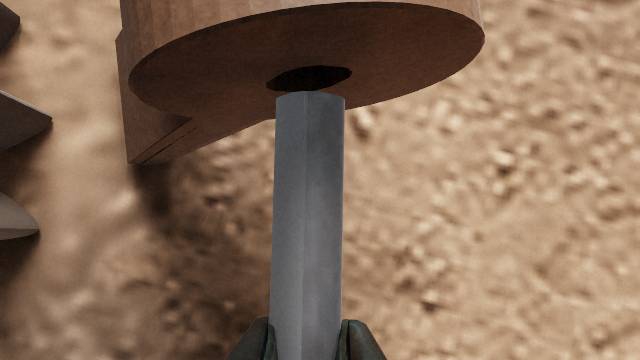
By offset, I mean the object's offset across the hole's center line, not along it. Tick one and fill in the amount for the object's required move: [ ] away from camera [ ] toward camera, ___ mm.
Away from camera, 3.4 mm

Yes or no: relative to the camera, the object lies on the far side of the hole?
No

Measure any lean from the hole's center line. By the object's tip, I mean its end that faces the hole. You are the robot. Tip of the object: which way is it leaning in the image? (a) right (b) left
a

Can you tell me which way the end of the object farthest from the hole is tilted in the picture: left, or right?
Left

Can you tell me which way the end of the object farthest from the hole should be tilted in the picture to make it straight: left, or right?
Right
